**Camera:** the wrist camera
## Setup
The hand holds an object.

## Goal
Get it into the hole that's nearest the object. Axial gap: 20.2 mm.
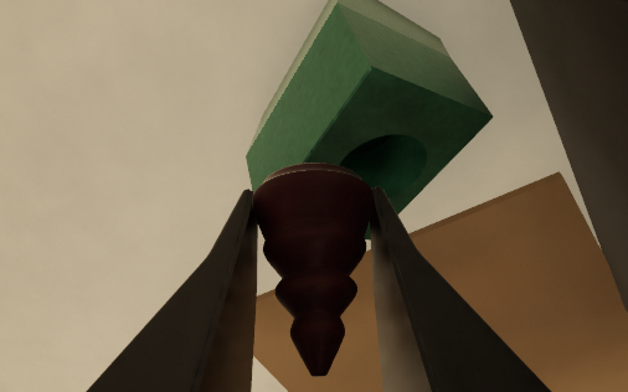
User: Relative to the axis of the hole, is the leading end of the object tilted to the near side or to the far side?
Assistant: near side
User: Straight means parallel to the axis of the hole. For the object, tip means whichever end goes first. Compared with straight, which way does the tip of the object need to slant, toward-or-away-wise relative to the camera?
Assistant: Away from the camera
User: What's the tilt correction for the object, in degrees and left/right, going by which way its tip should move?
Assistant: 15° left
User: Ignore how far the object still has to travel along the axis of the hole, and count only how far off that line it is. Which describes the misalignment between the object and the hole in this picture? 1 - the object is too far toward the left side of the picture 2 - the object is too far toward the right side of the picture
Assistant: 1
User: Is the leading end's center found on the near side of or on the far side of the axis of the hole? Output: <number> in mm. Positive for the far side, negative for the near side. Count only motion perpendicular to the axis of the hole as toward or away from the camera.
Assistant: -31
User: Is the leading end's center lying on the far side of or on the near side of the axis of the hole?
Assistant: near side
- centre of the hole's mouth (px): (381, 170)
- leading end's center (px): (312, 184)
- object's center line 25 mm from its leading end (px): (315, 268)
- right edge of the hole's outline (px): (426, 153)
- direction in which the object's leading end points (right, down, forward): [-0.04, -0.89, 0.46]
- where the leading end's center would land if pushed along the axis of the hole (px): (298, 137)
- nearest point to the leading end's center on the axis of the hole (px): (400, 213)
